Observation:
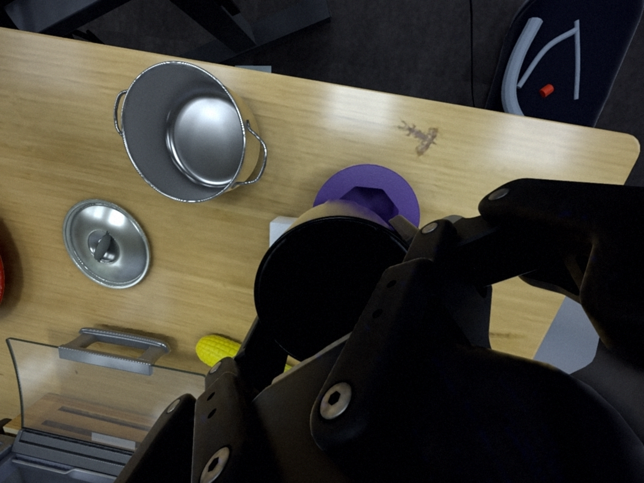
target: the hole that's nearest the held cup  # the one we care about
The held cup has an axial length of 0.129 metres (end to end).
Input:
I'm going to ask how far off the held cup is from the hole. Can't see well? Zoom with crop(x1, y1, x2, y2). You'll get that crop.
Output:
crop(250, 140, 440, 330)
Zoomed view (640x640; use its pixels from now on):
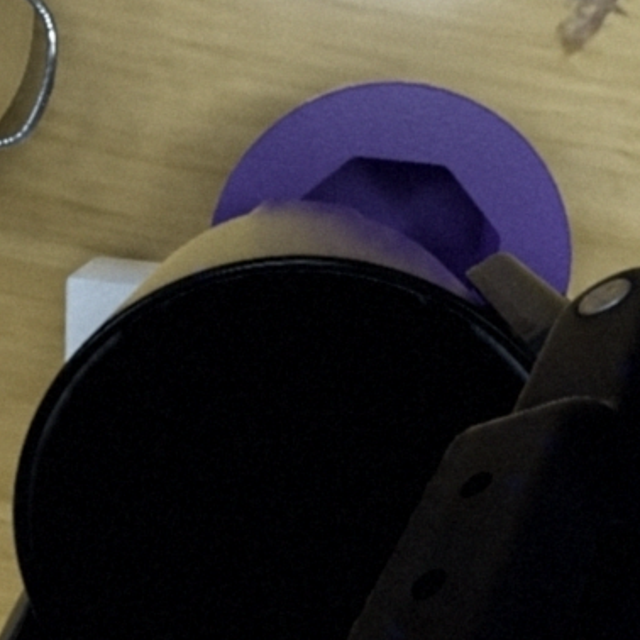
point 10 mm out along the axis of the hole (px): (385, 277)
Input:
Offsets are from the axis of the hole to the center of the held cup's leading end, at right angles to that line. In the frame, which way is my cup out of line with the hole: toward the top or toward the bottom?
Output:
bottom
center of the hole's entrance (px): (384, 269)
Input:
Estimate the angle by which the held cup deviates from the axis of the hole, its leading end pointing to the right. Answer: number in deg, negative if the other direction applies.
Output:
-4
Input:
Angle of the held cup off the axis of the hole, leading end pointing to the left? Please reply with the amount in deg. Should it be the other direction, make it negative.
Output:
+4
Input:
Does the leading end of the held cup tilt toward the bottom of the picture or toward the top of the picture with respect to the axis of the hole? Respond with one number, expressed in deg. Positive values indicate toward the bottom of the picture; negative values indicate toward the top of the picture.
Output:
0
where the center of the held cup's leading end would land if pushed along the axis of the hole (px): (304, 278)
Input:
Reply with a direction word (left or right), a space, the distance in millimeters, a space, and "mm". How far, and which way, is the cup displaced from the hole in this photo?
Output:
left 22.2 mm
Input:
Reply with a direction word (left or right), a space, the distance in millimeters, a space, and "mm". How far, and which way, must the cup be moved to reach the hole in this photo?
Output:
right 22.2 mm
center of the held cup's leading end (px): (300, 295)
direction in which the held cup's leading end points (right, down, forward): [0.06, -0.30, 0.95]
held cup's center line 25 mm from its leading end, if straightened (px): (292, 321)
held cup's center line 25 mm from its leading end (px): (299, 321)
